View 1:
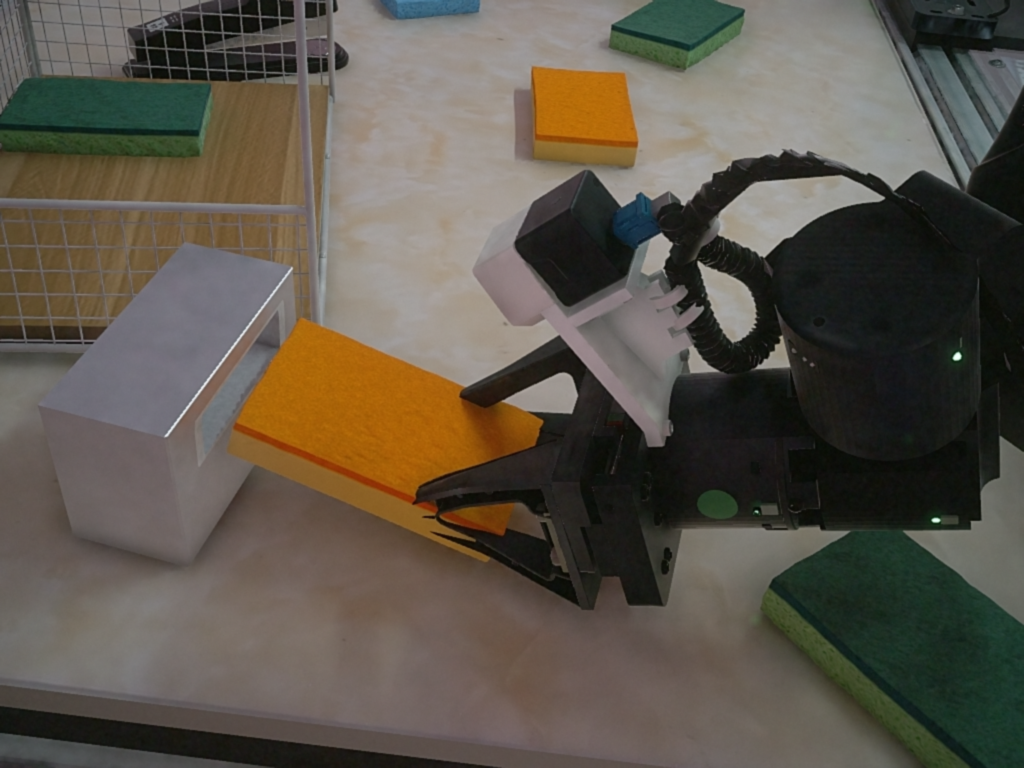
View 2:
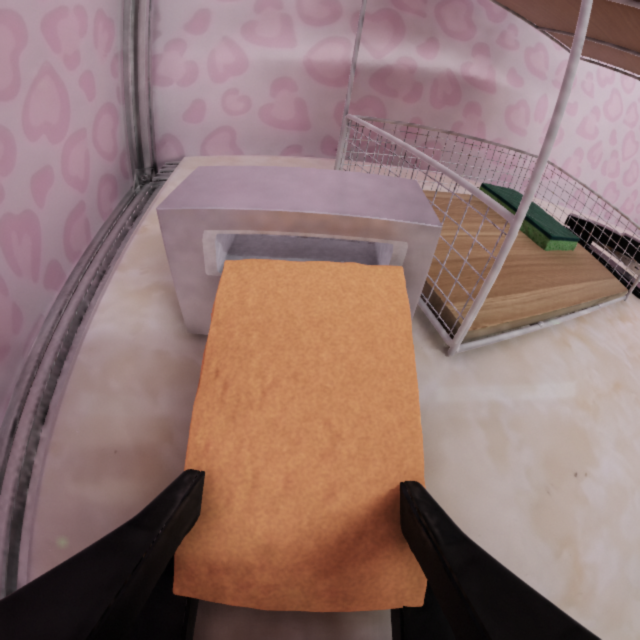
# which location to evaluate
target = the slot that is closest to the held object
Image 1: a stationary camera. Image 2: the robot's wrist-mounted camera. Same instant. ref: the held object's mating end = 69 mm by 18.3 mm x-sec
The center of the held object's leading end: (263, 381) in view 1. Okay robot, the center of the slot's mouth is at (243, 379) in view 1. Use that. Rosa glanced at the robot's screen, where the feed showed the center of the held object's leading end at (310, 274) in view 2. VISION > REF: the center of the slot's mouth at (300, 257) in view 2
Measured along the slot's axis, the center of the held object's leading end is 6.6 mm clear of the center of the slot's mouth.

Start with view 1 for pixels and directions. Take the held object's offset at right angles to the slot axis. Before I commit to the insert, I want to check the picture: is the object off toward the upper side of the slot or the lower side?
It's off toward the upper side in the picture.
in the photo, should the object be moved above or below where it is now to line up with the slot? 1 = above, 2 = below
2
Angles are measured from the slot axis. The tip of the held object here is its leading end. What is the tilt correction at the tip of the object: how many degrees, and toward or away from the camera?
11.4° away from the camera
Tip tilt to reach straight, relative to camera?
11.4° away from the camera.
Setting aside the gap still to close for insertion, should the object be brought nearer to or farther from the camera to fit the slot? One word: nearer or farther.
nearer
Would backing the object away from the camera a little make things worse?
Yes
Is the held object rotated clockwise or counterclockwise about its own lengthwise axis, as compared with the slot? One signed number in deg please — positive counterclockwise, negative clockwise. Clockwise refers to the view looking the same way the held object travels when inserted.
1.0
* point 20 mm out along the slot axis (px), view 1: (289, 390)
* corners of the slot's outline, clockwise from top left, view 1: (278, 309), (281, 346), (205, 455), (199, 416)
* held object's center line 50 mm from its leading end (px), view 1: (376, 430)
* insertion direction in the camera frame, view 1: [-0.96, -0.23, 0.16]
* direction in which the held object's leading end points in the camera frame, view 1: [-0.92, -0.39, -0.03]
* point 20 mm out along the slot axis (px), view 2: (296, 289)
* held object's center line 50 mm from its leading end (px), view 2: (303, 401)
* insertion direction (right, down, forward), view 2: [0.04, -0.70, 0.71]
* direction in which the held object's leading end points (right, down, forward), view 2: [0.03, -0.86, 0.51]
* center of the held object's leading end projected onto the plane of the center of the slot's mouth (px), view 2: (311, 264)
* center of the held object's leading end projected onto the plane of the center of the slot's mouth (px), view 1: (248, 378)
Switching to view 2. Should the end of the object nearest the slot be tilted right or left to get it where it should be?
right
